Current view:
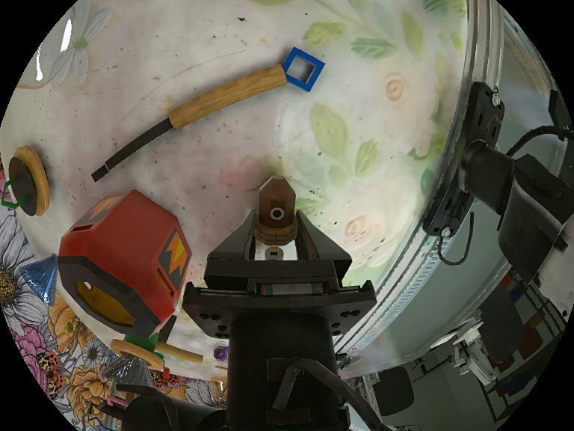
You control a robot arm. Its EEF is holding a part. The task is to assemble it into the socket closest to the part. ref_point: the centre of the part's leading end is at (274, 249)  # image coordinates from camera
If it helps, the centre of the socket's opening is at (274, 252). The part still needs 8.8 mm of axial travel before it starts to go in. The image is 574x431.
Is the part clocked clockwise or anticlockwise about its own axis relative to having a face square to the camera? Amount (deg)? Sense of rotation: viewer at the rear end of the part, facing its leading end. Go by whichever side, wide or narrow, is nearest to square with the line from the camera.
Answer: Can't tell exactly from this view: probably between 30° clockwise and 19° anticlockwise. I'd look again from closer, or from another side.

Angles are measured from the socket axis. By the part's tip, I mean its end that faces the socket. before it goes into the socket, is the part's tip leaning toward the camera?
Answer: yes

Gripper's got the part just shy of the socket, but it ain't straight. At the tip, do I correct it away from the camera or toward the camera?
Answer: Away

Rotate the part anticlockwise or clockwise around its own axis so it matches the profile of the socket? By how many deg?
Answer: Hard to tell from this view: probably between 12° clockwise and 37° anticlockwise. I'd look again from closer, or from another side.

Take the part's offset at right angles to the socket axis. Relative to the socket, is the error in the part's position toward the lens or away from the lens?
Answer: Toward the lens

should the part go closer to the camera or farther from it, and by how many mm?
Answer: farther from the camera, 5.5 mm

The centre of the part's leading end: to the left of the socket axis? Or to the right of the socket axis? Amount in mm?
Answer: 0.1 mm left

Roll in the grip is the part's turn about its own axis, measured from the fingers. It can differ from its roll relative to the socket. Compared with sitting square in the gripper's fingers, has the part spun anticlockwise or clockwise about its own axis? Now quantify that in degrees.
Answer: Hard to tell from this view: probably between 17° clockwise and 32° anticlockwise. I'd look again from closer, or from another side.

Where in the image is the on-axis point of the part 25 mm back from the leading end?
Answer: (275, 227)

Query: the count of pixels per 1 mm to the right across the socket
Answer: 1.0

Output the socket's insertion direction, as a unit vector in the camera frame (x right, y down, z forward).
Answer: [-0.07, 0.85, 0.52]

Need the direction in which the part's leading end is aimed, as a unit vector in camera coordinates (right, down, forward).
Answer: [-0.07, 0.87, 0.49]

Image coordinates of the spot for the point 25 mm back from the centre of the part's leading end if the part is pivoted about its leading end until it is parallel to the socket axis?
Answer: (275, 227)

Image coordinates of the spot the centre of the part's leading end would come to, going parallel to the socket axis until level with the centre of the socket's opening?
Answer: (274, 256)
